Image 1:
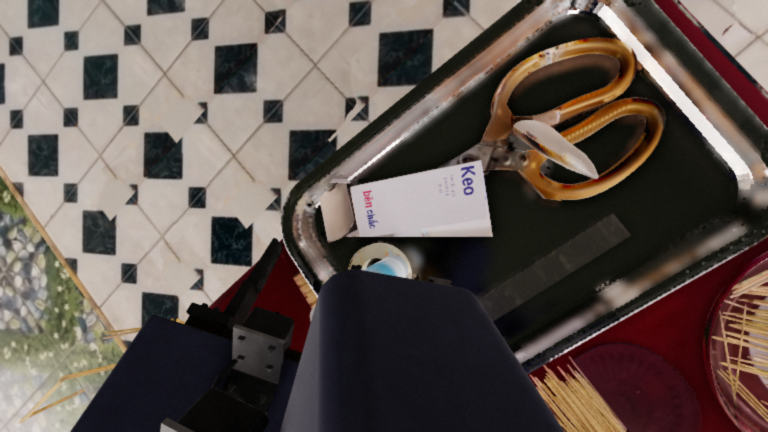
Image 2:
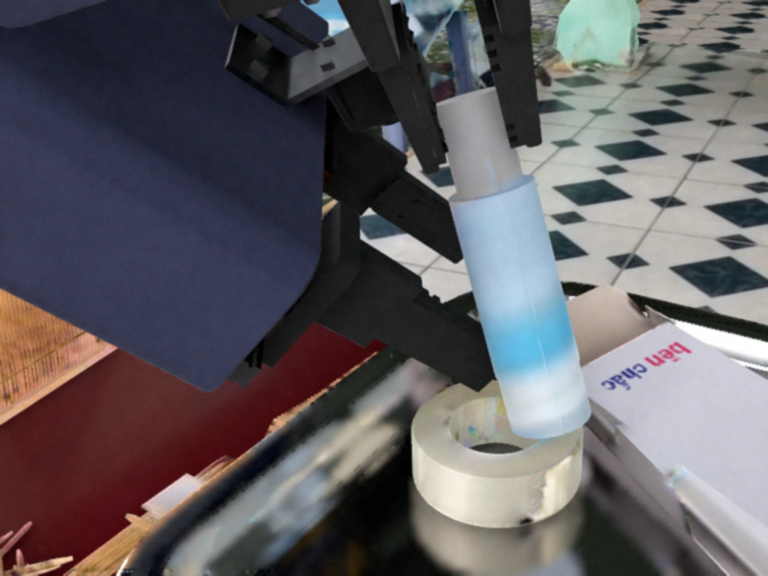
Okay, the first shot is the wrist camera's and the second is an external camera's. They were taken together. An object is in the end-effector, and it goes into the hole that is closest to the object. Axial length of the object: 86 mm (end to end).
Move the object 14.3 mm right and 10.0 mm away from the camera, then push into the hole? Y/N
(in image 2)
No. That move goes the wrong way. Tilt the object's back end 15° right and 9° towards the camera, pivoting on its leading end. Shift the object 14.3 mm left and 10.0 mm away from the camera. Then push it straight in.
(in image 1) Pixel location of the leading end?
(394, 268)
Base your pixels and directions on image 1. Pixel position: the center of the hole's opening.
(377, 275)
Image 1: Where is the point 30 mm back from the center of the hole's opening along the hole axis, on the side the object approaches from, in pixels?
(366, 284)
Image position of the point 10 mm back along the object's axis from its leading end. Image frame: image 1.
(388, 273)
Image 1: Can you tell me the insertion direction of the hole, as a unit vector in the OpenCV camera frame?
[0.23, -0.02, 0.97]
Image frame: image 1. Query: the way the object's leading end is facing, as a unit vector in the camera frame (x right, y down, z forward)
[0.46, -0.18, 0.87]
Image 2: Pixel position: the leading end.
(550, 419)
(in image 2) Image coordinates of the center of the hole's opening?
(496, 424)
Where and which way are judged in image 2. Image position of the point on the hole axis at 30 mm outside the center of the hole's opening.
(498, 329)
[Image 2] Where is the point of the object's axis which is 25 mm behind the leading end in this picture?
(527, 331)
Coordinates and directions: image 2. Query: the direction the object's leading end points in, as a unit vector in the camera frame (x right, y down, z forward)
[0.28, 0.93, 0.25]
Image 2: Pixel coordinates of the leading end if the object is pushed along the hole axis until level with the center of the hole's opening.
(549, 449)
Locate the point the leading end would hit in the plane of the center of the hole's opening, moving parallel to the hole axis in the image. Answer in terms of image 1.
(397, 266)
